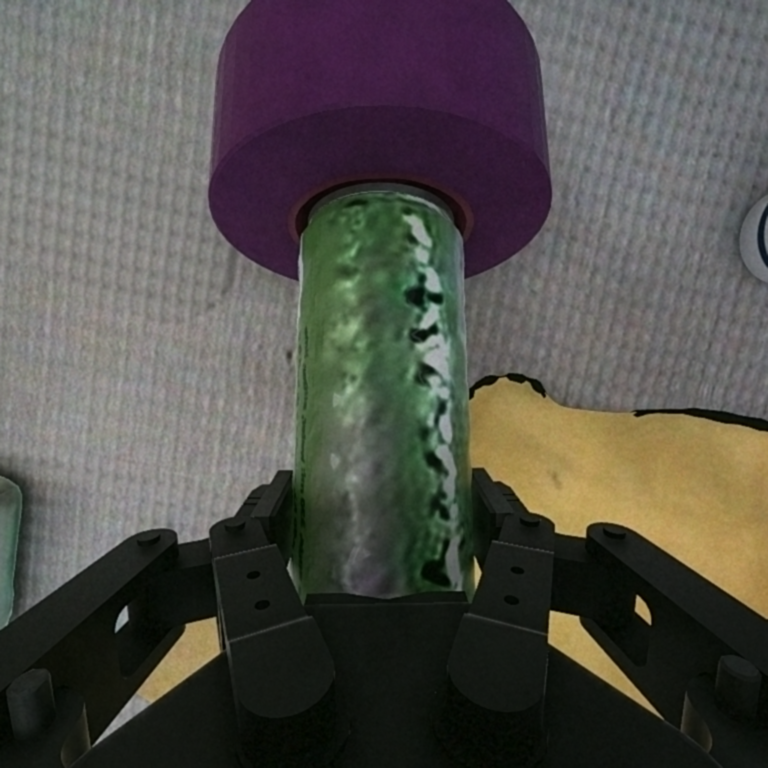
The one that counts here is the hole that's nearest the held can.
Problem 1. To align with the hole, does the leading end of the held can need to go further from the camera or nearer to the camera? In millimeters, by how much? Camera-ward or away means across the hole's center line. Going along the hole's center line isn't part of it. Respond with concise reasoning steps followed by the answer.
Leading end at [381, 227], hole at [380, 231]
Gap along the axis ≈ 0.6 mm
Pushed straight in, it lands at [381, 225]
Its miss has a component of 6.4 px nearer to the camera
Scale that way ≈ 1.45 px/mm
Offset = 6.4 / 1.45 = 4.4 mm
Answer: Further, 4.4 mm
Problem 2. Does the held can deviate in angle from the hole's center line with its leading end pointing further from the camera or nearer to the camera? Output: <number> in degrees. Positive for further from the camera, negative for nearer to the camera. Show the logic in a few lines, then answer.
If it were straight, the held can would be seen about 60° from end-on
It's seen about 60° from end-on
Its rear end leans 60 - 60 = 0°
Answer: 0
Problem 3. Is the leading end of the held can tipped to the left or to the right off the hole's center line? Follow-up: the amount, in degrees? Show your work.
Leading end at [381, 227]
50 mm back along its center line: [381, 363]
If it were straight, that would be at [382, 363]
The difference has a component of 1.1 px to the left
At about 2.95 px/mm, that's 1.1 / 2.95 = 0.4 mm
Its rear end leans asin(0.4 / 50) = 0° that way
Answer: 0 deg
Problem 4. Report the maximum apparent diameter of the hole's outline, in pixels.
171 px
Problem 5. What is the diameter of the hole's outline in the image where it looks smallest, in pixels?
90 px
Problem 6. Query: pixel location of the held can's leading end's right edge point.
[453, 226]
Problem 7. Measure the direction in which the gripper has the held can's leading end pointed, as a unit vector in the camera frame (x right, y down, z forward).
[0.00, -0.99, 0.17]
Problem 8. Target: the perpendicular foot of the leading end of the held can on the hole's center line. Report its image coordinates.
[380, 233]
